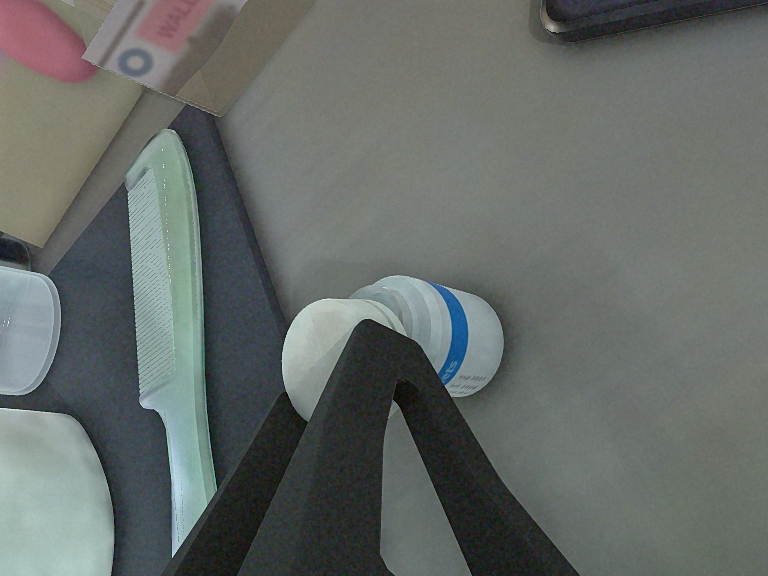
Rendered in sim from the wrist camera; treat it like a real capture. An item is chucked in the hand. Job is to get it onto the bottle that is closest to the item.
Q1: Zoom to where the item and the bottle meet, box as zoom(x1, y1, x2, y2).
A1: zoom(260, 220, 520, 480)
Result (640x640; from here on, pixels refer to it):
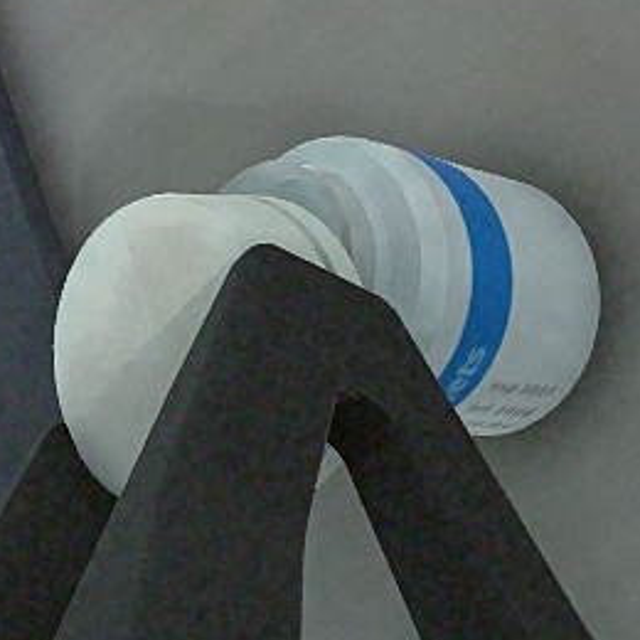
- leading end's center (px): [252, 350]
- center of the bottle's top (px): [266, 267]
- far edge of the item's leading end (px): [145, 331]
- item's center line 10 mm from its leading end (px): [173, 352]
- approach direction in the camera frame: [0.65, 0.16, 0.75]
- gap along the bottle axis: 9.2 mm
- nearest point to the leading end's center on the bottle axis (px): [200, 256]
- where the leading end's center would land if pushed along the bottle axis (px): [319, 358]
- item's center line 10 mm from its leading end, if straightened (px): [173, 340]
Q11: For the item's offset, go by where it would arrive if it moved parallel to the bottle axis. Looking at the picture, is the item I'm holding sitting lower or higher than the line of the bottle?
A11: lower
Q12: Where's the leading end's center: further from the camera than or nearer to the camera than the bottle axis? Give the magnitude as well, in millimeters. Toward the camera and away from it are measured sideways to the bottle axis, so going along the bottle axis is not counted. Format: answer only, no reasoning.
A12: nearer, 8.2 mm
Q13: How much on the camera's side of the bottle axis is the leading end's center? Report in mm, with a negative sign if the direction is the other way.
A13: 8.2
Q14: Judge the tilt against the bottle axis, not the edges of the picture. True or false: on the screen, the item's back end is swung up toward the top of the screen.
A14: False
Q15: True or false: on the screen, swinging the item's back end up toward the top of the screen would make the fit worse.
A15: False
